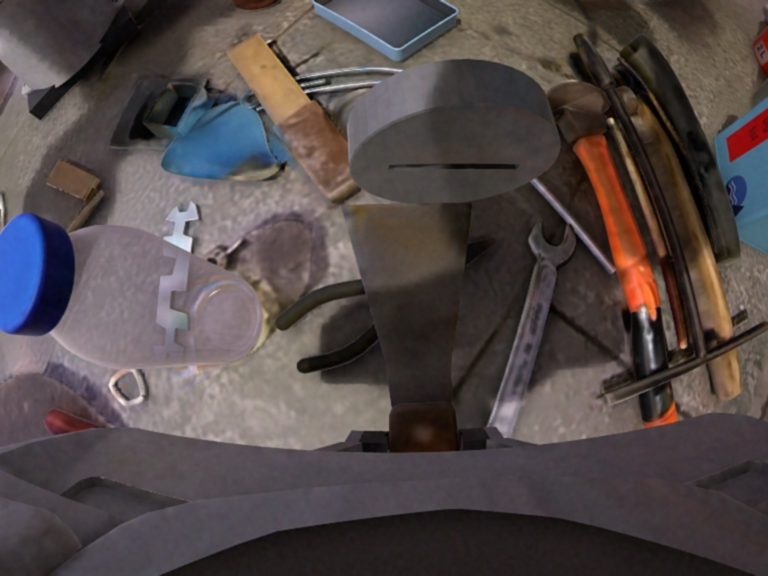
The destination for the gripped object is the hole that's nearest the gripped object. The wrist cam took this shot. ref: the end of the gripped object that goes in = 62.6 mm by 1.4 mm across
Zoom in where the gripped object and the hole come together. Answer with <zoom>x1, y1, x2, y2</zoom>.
<zoom>190, 120, 600, 530</zoom>
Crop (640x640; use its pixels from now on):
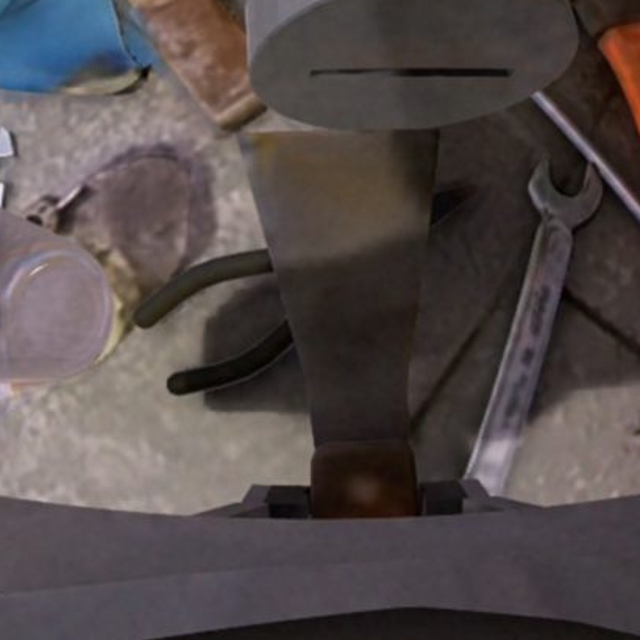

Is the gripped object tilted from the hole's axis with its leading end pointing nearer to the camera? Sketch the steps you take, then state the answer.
If it were straight, the gripped object would be seen about 69° from end-on
It's seen about 53° from end-on
Its rear end leans 69 - 53 = 16° nearer to the camera, so its leading end points further from the camera
Answer: no

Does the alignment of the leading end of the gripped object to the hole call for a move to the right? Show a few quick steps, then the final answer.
Leading end at [339, 130], hole at [416, 72]
Gap along the axis ≈ 17.5 mm
Pushed straight in, it lands at [333, 79]
Its miss has a component of 82.9 px to the left
Scale that way ≈ 3.18 px/mm
Offset = 82.9 / 3.18 = 26.1 mm
Answer: yes

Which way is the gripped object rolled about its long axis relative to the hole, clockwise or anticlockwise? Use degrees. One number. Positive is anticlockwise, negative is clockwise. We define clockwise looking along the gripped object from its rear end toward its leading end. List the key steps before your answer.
Across its leading end, its midline runs from [237, 134] to [438, 129]
Matched to the hole, that would run from [236, 131] to [437, 132]
So it's rolled about 3° anticlockwise
Answer: 3

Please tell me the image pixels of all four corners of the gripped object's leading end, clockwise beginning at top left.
[237, 132], [439, 128], [438, 130], [237, 135]

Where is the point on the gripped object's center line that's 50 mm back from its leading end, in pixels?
[351, 282]

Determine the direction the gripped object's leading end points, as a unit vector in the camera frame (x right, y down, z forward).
[-0.04, -0.91, 0.42]

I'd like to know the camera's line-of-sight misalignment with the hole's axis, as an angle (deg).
64°

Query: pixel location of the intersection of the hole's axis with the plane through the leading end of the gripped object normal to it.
[424, 123]

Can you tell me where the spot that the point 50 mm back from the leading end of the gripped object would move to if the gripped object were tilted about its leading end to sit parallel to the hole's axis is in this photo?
[355, 294]
